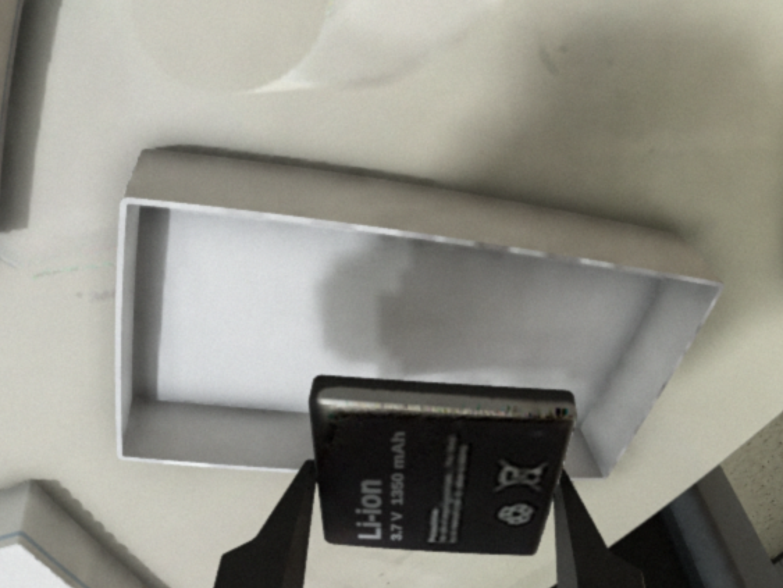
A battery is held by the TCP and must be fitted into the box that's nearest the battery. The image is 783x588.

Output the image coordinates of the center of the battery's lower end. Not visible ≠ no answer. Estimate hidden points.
(437,463)
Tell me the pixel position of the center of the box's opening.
(421,374)
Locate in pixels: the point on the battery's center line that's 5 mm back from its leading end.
(436,481)
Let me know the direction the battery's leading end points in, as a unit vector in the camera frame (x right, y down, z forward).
[0.04, -0.64, 0.77]
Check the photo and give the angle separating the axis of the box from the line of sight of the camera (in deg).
44
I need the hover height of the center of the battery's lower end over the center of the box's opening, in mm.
35.7
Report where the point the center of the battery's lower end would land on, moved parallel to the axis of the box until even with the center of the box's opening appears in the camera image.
(409,360)
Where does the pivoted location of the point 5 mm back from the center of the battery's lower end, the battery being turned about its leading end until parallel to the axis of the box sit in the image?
(442,480)
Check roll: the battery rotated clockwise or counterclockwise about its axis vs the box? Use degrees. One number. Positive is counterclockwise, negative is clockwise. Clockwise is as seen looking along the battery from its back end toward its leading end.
+13
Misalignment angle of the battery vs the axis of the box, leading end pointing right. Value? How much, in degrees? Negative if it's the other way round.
+13
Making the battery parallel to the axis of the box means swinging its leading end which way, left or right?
Left
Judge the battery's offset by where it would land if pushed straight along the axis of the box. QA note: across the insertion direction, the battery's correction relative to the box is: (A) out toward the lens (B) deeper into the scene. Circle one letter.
B
